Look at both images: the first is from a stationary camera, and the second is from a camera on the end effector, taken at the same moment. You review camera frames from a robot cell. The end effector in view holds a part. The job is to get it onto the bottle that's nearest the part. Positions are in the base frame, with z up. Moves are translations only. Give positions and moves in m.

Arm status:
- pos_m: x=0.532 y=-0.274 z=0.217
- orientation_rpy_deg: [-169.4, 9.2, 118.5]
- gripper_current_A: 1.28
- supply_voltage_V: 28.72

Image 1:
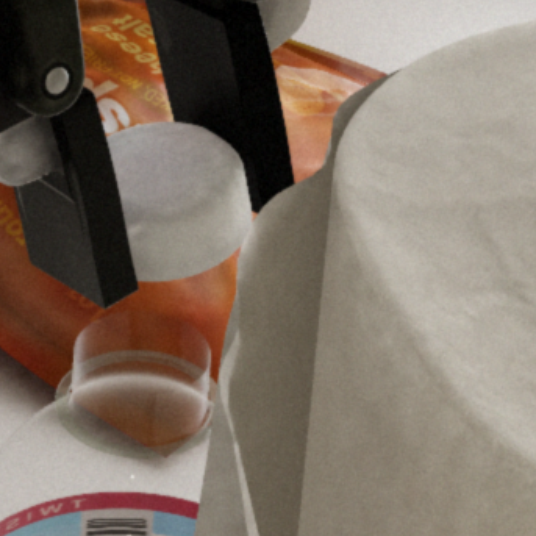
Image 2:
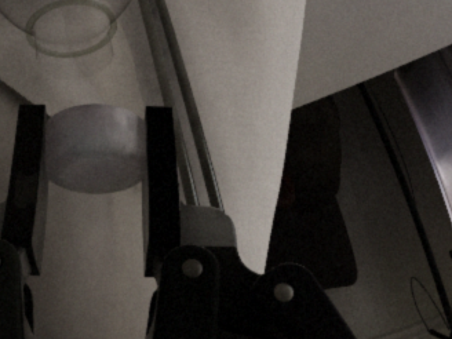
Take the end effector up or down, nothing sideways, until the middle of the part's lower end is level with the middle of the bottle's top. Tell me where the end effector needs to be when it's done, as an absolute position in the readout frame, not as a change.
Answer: x=0.532 y=-0.274 z=0.193
